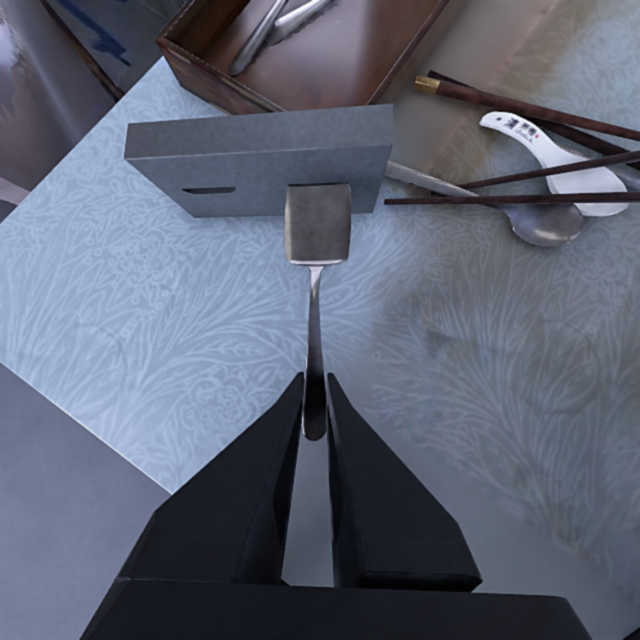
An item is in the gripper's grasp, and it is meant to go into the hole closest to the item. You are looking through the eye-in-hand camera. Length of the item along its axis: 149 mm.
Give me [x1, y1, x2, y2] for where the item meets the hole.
[70, 60, 450, 440]
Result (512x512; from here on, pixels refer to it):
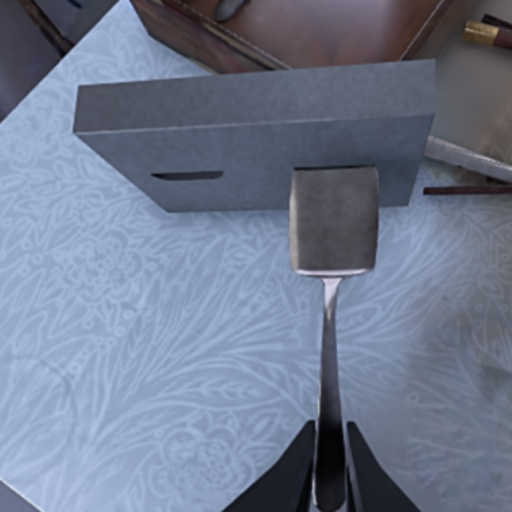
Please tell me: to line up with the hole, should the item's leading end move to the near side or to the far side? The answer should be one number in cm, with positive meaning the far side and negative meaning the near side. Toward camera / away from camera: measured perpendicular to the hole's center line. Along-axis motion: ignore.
1.63
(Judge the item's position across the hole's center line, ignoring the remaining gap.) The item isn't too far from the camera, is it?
No, it isn't.
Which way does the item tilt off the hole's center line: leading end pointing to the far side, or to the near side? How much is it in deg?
1° to the far side
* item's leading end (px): (334, 169)
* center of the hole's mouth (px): (334, 170)
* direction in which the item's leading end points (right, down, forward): [0.01, -0.99, 0.10]
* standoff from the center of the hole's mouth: 1.30 cm
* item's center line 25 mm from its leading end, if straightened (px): (332, 222)
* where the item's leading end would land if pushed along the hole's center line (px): (334, 142)
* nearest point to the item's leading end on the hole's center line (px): (333, 194)
